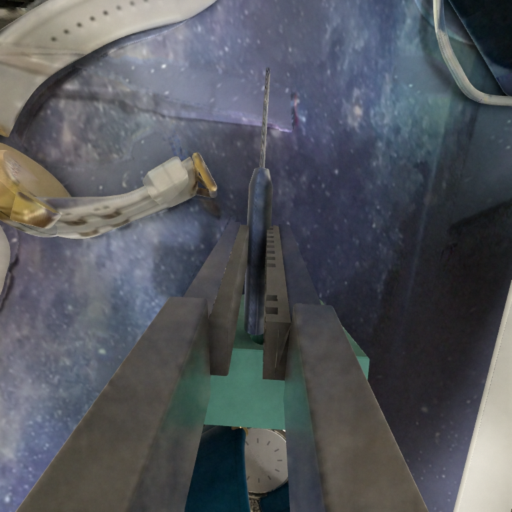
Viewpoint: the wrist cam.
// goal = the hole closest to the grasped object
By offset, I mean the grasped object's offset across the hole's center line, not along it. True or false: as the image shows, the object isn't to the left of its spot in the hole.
False

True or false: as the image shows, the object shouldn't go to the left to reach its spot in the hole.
True

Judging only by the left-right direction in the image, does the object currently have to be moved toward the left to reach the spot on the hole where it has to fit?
No
